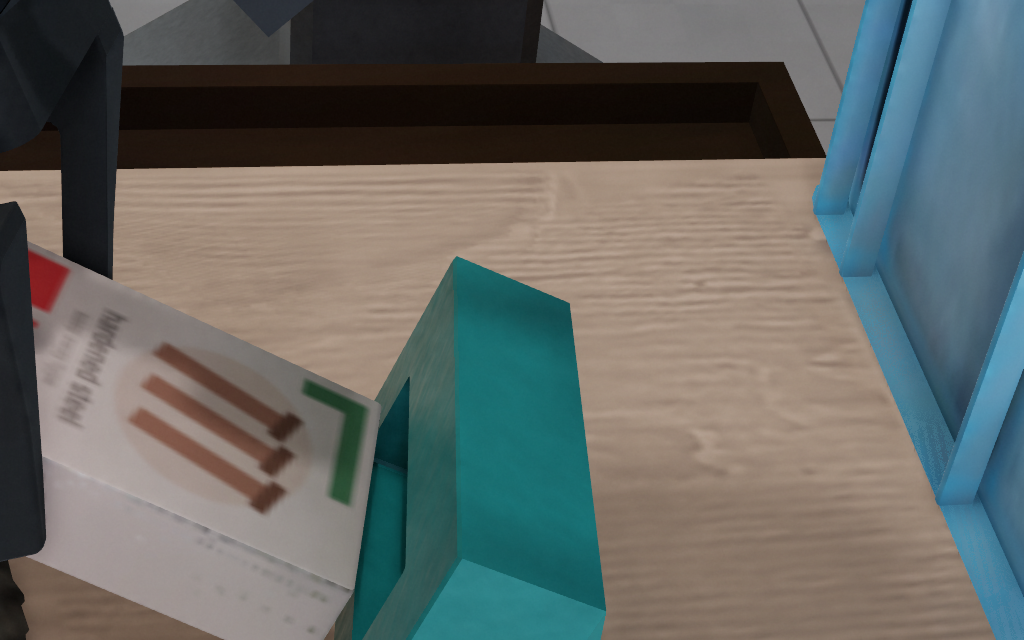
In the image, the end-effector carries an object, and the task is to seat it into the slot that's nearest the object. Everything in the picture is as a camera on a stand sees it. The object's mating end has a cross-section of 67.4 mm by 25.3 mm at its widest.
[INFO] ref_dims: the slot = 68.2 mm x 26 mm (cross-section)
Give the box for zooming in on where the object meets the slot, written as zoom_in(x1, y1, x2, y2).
zoom_in(0, 30, 610, 640)
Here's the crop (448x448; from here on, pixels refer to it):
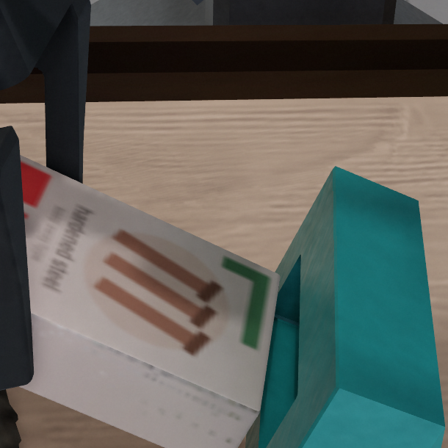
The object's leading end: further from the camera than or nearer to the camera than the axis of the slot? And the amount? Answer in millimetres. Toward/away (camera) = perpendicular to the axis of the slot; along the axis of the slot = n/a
Further, 5.3 mm
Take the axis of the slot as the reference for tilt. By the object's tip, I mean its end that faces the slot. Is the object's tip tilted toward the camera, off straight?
Yes.
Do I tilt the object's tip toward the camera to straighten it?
No.
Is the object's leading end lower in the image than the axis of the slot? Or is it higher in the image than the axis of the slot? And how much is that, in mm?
Lower, 7.2 mm
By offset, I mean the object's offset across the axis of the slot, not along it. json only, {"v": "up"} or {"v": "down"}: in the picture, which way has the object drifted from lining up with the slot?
{"v": "down"}
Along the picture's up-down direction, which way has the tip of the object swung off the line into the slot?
Downward
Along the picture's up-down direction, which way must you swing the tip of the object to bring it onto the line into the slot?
Upward
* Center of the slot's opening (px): (280, 351)
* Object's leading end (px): (254, 368)
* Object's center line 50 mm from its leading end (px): (95, 300)
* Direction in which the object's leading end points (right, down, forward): [0.88, 0.41, 0.22]
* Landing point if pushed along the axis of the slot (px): (267, 373)
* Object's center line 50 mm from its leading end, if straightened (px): (92, 309)
